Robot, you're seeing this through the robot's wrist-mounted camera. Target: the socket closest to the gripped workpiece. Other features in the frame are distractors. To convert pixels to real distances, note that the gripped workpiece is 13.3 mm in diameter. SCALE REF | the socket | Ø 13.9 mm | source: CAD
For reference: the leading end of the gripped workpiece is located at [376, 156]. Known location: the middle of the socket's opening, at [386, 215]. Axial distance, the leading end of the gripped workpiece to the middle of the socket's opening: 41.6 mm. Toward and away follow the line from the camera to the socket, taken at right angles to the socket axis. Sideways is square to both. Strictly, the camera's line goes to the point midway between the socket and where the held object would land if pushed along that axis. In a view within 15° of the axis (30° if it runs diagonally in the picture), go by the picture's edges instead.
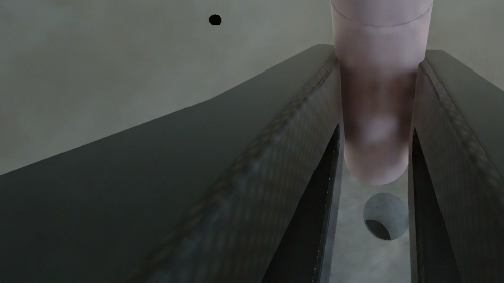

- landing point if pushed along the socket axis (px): [344, 226]
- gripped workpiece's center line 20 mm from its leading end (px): [378, 96]
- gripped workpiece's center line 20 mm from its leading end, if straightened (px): [402, 99]
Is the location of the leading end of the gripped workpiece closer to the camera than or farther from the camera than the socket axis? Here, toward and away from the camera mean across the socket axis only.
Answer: closer
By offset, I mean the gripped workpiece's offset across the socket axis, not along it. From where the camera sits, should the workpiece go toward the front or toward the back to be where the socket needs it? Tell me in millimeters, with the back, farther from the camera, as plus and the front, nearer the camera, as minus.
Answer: +9.3 mm
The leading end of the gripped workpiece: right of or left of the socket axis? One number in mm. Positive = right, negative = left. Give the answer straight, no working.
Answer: -8.9
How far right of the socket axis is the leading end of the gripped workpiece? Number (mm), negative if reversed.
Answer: -8.9
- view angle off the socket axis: 25°
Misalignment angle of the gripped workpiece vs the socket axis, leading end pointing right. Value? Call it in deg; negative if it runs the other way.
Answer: +11
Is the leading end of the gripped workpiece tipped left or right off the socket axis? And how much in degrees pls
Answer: 11° right
